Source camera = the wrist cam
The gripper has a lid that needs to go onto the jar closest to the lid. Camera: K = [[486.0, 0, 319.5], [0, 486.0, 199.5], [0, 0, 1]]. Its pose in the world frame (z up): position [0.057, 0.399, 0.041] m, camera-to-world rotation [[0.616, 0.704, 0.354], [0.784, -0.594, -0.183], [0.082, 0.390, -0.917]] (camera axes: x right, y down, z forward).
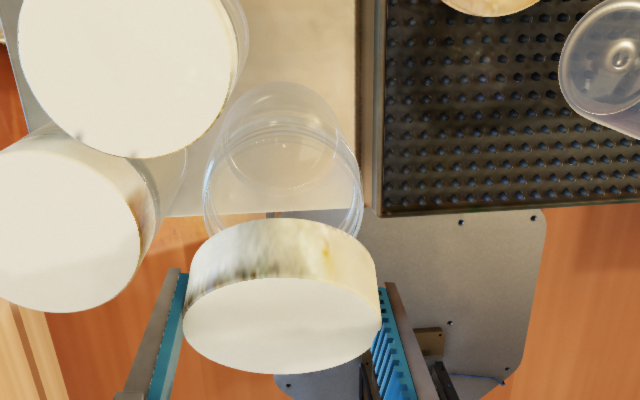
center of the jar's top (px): [284, 214]
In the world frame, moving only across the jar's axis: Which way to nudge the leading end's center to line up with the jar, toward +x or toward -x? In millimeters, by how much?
12.9 mm -x
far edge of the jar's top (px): [285, 282]
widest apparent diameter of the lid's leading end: 184 px
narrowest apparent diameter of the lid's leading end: 105 px
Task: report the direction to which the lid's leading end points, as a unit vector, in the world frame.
[-0.29, 0.28, -0.91]
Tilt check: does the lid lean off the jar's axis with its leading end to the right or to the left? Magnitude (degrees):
3° right
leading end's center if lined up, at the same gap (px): [284, 231]
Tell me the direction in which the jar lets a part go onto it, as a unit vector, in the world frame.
[0.00, 0.00, -1.00]
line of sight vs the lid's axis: 56°
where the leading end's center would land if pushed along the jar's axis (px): [283, 256]
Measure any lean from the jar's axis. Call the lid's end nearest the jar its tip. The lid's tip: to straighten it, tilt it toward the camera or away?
Away, by 24°.
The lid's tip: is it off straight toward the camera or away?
Toward, by 24°.
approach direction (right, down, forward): [-0.08, -0.39, 0.92]
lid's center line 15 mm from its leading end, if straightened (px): [284, 303]
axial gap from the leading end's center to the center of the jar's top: 13.8 mm
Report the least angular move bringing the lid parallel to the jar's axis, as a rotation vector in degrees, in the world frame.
[-17, -17, 0]
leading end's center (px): [283, 277]
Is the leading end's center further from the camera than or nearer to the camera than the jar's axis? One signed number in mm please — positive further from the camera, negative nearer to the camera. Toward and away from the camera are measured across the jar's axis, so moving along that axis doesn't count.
17.0
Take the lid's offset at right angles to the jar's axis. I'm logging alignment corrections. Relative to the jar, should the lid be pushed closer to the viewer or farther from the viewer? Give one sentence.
It should be pushed closer to the viewer.
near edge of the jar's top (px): [281, 136]
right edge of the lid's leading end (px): [374, 276]
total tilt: 24°
